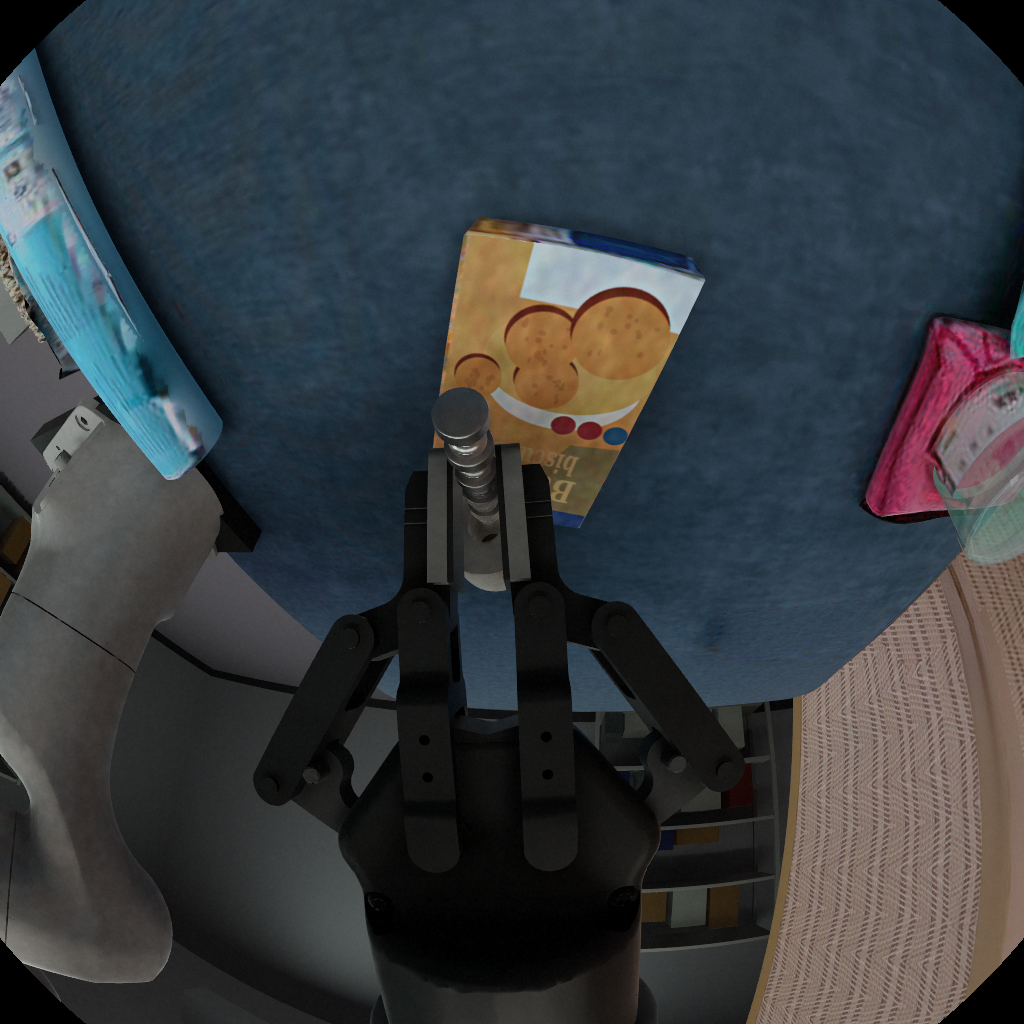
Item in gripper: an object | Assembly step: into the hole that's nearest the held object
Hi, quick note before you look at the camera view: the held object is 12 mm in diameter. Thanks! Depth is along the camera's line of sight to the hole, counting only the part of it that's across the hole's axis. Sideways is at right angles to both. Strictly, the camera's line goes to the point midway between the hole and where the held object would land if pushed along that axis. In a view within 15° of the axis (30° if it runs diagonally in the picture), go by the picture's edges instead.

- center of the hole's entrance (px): [484, 525]
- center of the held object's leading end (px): [488, 512]
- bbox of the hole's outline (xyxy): [467, 509, 501, 541]
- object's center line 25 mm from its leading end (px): [482, 492]
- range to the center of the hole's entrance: 18.3 cm
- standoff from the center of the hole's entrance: 14.1 mm
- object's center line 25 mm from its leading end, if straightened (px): [479, 489]
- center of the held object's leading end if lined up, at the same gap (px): [479, 515]
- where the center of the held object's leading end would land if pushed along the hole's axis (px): [492, 523]

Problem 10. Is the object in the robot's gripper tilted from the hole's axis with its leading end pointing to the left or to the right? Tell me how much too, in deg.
1 deg left

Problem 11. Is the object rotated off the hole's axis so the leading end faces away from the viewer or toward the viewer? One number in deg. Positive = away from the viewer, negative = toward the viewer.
4
